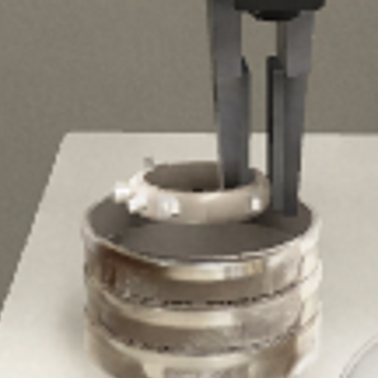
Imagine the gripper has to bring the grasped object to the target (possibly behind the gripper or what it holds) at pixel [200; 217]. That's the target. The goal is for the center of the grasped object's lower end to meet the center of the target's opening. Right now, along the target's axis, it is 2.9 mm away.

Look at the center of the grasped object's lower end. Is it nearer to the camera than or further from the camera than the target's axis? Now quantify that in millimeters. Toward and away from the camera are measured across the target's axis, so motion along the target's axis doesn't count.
Unclear from this view: somewhere between 4.0 mm nearer and 8.0 mm further. A closer look or another angle would help.
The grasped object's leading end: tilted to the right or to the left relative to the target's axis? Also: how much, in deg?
Right, 0.2°
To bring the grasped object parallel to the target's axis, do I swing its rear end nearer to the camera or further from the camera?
Nearer
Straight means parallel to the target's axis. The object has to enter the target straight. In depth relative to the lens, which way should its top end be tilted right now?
Toward the lens
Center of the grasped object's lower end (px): (200, 207)
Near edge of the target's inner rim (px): (200, 258)
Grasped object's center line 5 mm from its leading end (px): (199, 190)
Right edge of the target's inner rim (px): (313, 216)
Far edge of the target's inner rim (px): (200, 180)
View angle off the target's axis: 70.1°
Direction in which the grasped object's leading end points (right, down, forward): [0.01, 0.98, 0.22]
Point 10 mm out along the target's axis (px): (200, 184)
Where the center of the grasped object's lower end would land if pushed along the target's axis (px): (200, 216)
